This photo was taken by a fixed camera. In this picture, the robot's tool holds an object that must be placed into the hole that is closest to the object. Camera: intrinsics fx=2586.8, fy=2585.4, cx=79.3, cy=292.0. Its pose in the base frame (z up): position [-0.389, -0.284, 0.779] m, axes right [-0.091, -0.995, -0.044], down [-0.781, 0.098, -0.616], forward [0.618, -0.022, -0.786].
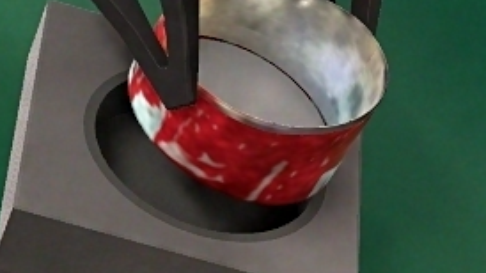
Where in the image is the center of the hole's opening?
(205, 151)

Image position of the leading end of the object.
(231, 119)

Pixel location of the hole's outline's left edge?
(99, 105)

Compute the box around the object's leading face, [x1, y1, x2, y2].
[127, 36, 333, 206]

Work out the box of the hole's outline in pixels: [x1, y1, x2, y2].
[95, 72, 314, 233]

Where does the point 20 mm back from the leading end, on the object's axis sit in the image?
(254, 83)

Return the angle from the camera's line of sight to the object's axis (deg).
52

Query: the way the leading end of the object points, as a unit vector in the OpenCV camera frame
[-0.39, 0.62, 0.68]

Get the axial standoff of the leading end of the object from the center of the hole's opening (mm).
6.6

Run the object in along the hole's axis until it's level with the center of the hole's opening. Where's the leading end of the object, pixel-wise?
(225, 132)

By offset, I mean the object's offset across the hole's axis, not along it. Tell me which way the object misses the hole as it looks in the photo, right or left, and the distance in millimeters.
Right, 4.1 millimeters

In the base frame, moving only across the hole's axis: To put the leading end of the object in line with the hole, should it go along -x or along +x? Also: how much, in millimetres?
11.6 mm -x

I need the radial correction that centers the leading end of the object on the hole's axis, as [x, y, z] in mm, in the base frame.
[-11.6, 8.9, 4.1]

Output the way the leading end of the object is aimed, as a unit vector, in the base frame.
[-0.03, 0.43, -0.90]

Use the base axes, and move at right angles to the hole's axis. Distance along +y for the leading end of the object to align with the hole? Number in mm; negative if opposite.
+8.9

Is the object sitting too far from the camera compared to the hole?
Yes

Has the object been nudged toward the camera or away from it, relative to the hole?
Away from it

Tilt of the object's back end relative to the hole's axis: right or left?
right

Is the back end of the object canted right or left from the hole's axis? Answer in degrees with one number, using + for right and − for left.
+7
